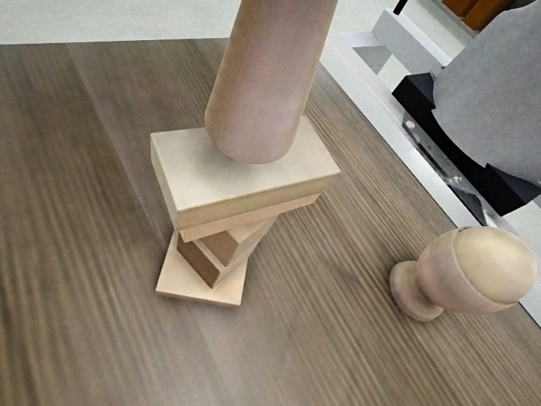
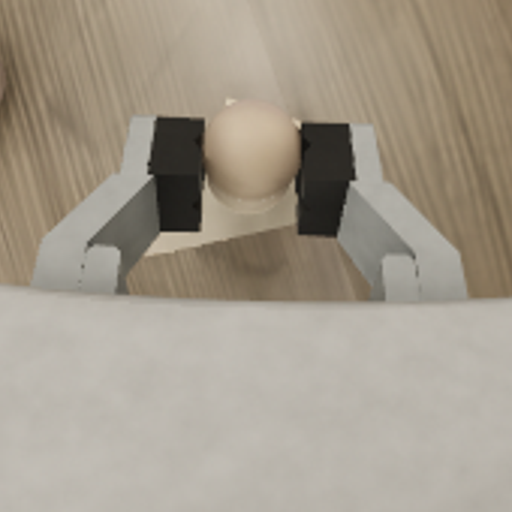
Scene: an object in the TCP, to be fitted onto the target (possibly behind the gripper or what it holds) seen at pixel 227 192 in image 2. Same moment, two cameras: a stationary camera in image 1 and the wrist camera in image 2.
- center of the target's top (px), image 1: [254, 153]
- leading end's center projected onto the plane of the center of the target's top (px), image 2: [253, 166]
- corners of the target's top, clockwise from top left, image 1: [149, 132], [306, 115], [342, 171], [177, 211]
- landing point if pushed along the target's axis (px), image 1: [234, 172]
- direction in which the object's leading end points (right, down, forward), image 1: [-0.18, 0.37, 0.91]
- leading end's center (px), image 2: [248, 171]
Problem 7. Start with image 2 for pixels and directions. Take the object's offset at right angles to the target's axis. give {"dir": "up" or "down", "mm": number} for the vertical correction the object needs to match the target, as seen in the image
{"dir": "down", "mm": 7.9}
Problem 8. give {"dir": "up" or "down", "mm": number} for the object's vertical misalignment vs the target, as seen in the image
{"dir": "up", "mm": 7.9}
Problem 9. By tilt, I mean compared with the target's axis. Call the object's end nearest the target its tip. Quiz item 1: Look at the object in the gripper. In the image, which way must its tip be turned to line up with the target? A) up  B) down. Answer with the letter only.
A
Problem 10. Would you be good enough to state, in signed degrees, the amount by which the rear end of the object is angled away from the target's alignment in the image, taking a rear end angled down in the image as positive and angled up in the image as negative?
-8°
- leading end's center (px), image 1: [251, 126]
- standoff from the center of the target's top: 20.5 mm
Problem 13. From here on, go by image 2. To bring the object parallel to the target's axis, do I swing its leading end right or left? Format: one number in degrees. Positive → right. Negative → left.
9
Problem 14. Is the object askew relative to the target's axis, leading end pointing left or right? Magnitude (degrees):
9° left
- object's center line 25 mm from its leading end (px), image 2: [255, 165]
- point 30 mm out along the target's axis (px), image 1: [285, 79]
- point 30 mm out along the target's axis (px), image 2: [214, 203]
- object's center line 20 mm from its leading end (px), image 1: [263, 64]
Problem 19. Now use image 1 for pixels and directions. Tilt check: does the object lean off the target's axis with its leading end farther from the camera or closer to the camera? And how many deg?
11° farther
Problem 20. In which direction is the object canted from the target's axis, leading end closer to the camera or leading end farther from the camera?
farther
